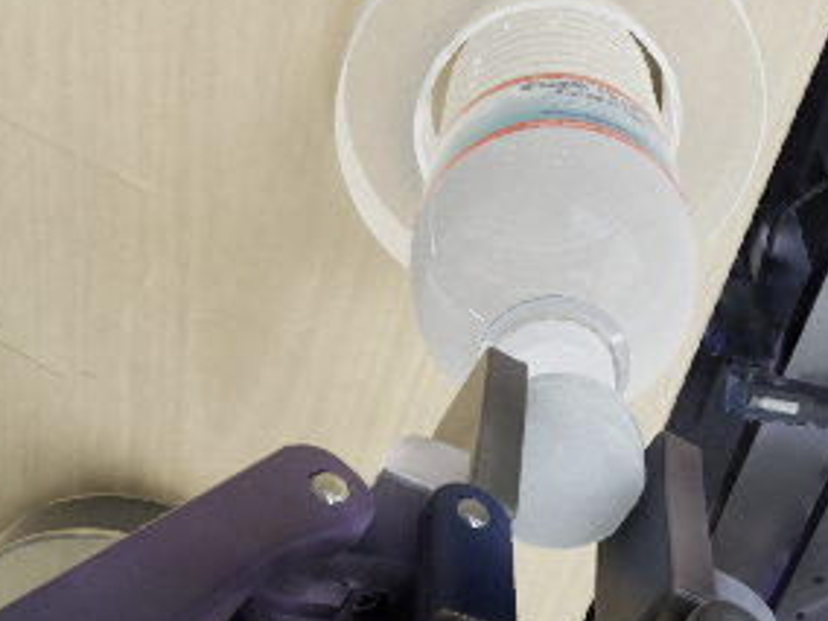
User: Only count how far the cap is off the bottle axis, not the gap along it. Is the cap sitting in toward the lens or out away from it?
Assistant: in

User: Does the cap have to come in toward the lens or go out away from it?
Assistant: out

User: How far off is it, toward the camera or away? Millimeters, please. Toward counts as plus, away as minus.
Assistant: +2.1 mm
